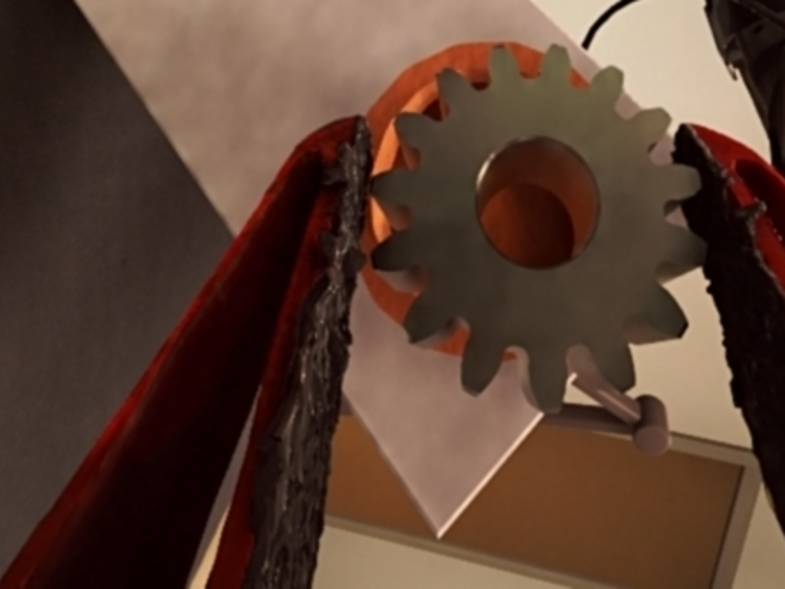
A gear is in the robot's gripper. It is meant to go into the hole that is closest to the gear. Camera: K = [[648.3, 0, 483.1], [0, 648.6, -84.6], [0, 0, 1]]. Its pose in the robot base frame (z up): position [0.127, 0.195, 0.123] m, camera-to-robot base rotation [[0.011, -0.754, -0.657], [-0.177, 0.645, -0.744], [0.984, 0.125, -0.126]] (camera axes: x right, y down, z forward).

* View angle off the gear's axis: 9.6 degrees
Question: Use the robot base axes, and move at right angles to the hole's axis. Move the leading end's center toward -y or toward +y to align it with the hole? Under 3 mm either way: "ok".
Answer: -y
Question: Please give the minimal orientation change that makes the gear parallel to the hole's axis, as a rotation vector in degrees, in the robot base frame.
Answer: [-1, 2, 10]
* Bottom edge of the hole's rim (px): (489, 327)
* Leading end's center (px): (526, 234)
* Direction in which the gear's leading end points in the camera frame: [0.00, 0.57, 0.82]
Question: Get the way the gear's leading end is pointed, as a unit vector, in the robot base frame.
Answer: [-0.97, -0.24, -0.03]
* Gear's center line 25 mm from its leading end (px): (537, 199)
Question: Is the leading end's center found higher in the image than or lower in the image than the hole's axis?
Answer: Lower
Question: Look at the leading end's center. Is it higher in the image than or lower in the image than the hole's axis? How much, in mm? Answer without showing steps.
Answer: Lower, 7.7 mm
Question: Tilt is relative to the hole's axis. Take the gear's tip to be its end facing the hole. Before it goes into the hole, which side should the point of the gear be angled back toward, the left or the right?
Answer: It should be angled back toward the right.
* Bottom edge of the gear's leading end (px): (532, 403)
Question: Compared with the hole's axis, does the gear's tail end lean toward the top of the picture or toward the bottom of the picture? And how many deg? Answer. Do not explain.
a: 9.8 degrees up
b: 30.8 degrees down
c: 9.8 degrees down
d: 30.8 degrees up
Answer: a
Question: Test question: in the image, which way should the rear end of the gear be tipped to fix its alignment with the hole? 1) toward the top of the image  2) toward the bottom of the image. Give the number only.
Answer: 2
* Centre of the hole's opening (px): (489, 186)
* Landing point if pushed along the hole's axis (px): (526, 232)
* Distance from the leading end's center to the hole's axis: 10.1 mm
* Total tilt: 10.5 degrees
